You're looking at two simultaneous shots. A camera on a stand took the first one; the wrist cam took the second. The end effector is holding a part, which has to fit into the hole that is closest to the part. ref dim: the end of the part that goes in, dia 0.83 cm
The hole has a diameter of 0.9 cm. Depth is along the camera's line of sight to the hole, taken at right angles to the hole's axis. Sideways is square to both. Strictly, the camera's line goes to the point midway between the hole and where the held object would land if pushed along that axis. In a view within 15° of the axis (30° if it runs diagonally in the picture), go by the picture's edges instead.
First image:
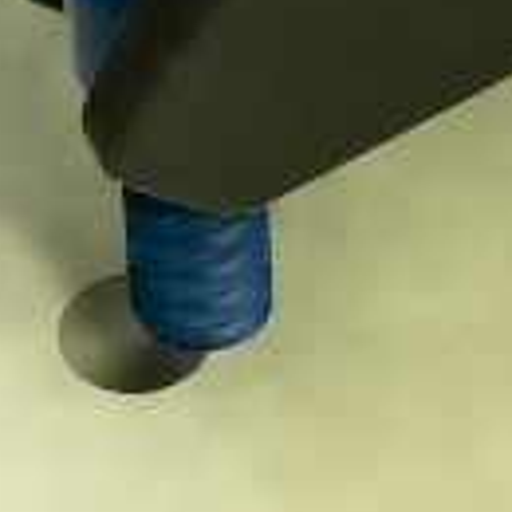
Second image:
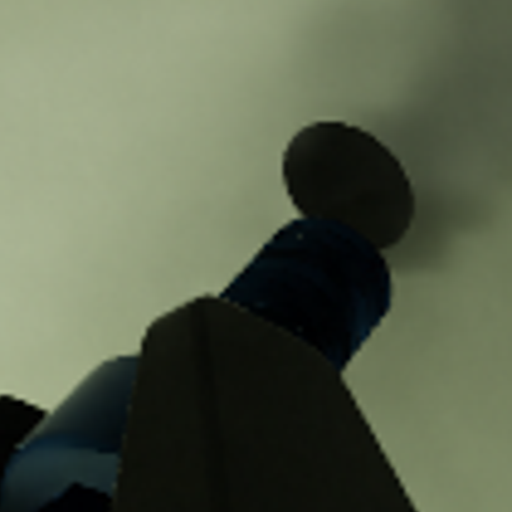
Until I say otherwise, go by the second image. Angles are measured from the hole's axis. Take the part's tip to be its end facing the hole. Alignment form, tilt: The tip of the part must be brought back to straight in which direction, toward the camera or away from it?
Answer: The tip must be brought back 5° toward the camera.
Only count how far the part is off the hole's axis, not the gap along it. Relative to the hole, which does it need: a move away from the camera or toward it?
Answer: toward
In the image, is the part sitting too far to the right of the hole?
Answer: Yes
